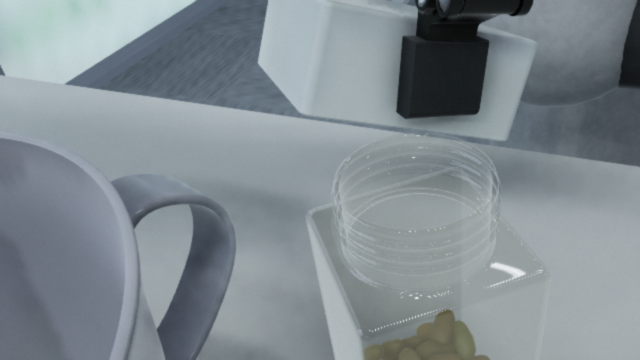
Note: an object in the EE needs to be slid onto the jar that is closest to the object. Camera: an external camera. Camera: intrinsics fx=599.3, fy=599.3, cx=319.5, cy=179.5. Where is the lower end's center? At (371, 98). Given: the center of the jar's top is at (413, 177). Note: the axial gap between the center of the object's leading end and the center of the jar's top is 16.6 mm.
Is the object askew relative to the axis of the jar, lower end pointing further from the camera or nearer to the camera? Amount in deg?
Nearer, 19°
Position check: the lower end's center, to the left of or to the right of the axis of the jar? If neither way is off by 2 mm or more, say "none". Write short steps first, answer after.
Lower end at (371, 98), jar at (413, 177)
Gap along the axis ≈ 16.6 mm
Pushed straight on, it lands at (376, 146)
Its miss has a component of 34.8 px to the left
Scale that way ≈ 3.47 px/mm
Offset = 34.8 / 3.47 = 10.0 mm
Final answer: Left
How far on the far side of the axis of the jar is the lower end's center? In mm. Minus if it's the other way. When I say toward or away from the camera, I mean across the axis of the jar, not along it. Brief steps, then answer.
Lower end at (371, 98), jar at (413, 177)
Gap along the axis ≈ 16.6 mm
Pushed straight on, it lands at (376, 146)
Its miss has a component of 33.5 px further from the camera
Scale that way ≈ 2.02 px/mm
Offset = 33.5 / 2.02 = 16.6 mm
Final answer: 16.6
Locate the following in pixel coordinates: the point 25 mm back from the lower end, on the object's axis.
(392, 10)
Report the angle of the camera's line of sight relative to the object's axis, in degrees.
79°
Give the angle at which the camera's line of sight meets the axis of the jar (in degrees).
52°
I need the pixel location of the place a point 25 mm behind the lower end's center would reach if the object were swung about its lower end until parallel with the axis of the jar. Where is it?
(363, 15)
